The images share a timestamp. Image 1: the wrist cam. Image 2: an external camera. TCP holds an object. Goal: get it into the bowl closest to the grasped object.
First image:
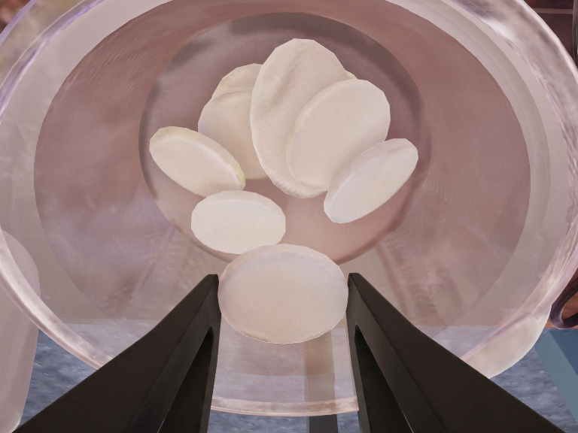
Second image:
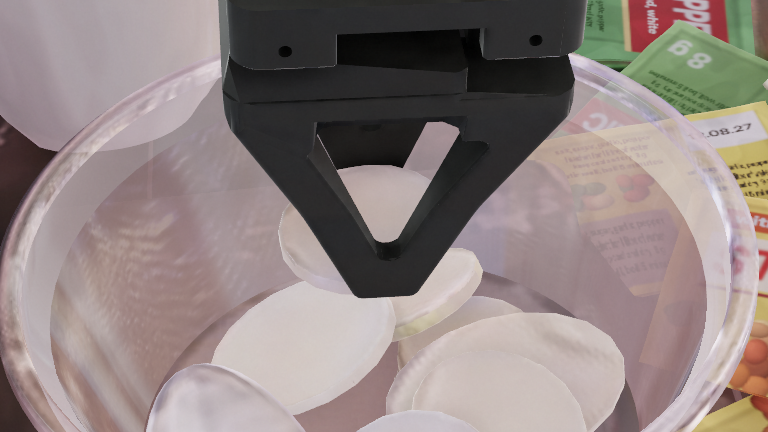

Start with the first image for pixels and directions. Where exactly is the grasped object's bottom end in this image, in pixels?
(283, 291)
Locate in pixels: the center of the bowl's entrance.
(281, 282)
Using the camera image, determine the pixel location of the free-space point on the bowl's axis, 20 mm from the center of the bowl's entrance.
(279, 338)
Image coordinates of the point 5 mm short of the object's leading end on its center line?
(284, 304)
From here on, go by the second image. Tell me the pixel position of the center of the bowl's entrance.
(373, 240)
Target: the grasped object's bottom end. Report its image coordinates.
(367, 236)
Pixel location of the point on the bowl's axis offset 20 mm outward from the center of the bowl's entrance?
(368, 176)
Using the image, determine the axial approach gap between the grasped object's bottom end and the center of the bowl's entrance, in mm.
2 mm
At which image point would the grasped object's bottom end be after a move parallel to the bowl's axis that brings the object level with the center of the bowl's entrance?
(367, 243)
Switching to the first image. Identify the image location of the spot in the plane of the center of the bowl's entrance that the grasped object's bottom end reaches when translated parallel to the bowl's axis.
(283, 285)
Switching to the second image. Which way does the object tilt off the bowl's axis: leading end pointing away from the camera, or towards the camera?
away
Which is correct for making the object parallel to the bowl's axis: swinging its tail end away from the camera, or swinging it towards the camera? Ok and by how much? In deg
away, 3°
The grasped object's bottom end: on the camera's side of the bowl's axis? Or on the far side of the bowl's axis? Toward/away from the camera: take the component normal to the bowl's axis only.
camera's side
